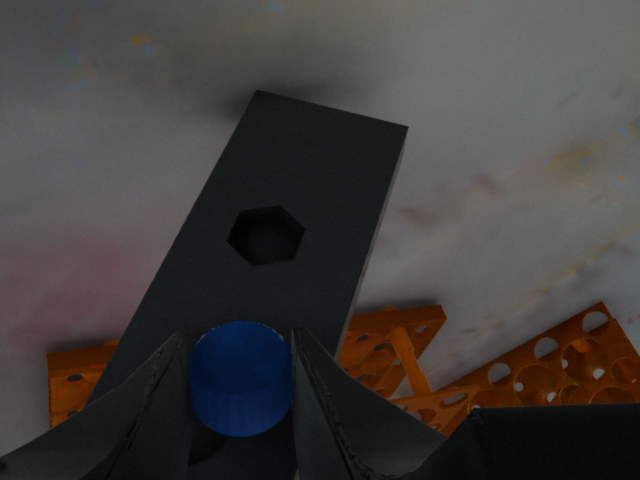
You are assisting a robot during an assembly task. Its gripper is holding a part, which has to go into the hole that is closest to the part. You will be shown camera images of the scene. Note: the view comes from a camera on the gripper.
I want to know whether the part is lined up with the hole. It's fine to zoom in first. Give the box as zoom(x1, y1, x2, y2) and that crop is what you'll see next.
zoom(120, 160, 440, 480)
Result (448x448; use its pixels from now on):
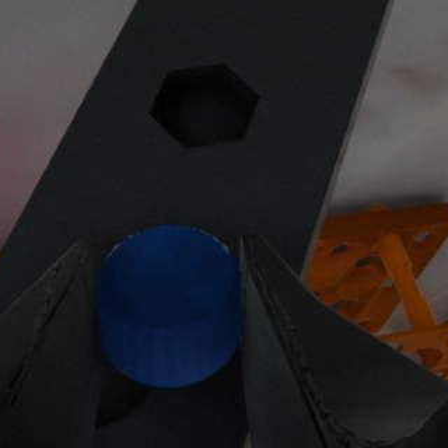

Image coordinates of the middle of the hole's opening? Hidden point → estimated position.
x=91, y=360

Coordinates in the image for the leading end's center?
x=172, y=325

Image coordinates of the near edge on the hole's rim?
x=101, y=426

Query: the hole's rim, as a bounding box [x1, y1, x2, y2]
[21, 297, 159, 428]

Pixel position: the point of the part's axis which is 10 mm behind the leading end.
x=168, y=285

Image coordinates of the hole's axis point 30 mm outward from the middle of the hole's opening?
x=69, y=280

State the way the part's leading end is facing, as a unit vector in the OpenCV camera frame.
[-0.03, 0.74, 0.67]

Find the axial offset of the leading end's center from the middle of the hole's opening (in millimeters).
22.9

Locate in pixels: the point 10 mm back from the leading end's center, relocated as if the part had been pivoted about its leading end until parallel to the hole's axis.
x=169, y=296

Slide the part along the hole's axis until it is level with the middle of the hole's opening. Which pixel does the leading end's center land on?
x=177, y=382

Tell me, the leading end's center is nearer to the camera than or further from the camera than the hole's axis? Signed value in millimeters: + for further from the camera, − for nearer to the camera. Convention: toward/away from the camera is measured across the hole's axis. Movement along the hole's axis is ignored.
-7.4

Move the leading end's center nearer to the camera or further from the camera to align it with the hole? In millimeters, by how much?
7.4 mm further

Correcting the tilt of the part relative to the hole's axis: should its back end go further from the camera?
No

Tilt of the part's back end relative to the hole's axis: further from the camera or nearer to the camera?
Further

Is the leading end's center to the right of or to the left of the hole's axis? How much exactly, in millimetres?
13.7 mm right

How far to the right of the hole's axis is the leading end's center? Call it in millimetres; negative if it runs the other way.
13.7

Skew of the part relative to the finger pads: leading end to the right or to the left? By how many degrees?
1° right

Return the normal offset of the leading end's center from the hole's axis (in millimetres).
15.6
